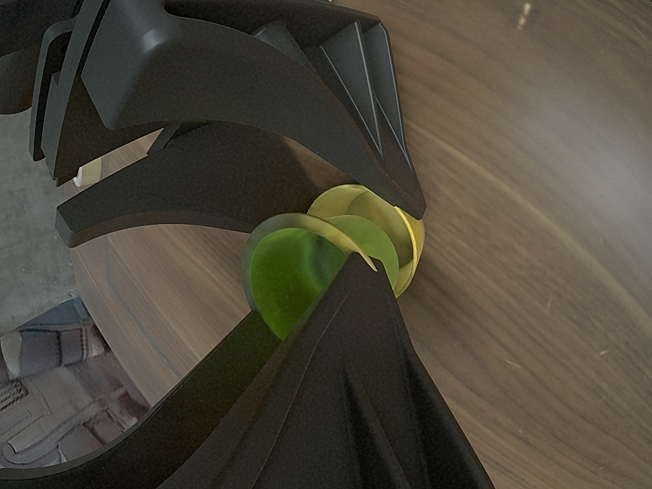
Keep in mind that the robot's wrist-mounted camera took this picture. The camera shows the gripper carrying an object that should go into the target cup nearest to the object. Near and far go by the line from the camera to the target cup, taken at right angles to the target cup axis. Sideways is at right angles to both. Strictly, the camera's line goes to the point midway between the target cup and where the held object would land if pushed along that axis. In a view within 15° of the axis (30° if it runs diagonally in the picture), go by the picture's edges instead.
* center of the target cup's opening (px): (354, 248)
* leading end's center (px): (353, 261)
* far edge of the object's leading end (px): (323, 281)
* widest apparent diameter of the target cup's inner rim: 122 px
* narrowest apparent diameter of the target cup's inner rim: 101 px
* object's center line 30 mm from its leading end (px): (313, 293)
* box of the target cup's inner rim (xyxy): [305, 188, 413, 303]
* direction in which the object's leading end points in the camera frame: [0.52, -0.31, 0.80]
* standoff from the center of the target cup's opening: 0.7 mm
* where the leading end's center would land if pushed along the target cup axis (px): (354, 260)
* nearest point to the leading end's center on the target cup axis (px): (353, 249)
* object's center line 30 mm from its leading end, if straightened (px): (311, 291)
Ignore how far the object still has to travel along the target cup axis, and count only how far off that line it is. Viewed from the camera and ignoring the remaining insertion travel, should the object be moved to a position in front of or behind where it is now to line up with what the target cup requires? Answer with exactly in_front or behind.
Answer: in_front
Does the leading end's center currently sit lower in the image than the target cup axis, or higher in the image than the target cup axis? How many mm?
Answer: lower, 4.0 mm
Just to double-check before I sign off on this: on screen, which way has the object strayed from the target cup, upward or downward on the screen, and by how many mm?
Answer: Downward, 4.0 mm
